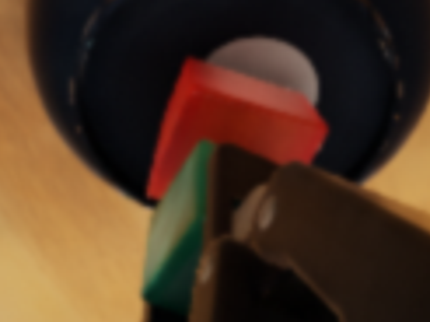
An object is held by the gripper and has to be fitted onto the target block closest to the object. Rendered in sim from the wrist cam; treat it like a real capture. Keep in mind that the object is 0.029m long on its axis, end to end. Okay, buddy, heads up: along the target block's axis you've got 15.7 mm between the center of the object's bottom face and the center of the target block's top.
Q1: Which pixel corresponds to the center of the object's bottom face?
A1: (222, 199)

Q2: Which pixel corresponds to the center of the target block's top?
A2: (234, 166)

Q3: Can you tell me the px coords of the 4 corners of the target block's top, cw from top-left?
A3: (190, 87), (330, 130), (271, 232), (145, 197)

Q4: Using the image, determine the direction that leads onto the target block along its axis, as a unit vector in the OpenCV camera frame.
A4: [0.02, -0.41, 0.91]

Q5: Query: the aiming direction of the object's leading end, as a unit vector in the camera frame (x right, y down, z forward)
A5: [-0.02, -0.34, 0.94]

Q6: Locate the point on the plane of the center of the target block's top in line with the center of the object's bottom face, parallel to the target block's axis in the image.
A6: (223, 160)

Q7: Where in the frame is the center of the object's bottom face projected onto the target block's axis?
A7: (234, 206)

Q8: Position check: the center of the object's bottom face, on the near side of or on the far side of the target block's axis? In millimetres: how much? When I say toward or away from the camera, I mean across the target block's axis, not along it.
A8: 2.4 mm to the near side

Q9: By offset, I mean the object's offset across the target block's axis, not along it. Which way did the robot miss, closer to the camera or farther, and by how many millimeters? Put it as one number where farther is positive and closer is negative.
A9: -2.4 mm

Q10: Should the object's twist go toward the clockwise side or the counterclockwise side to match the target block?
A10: counterclockwise
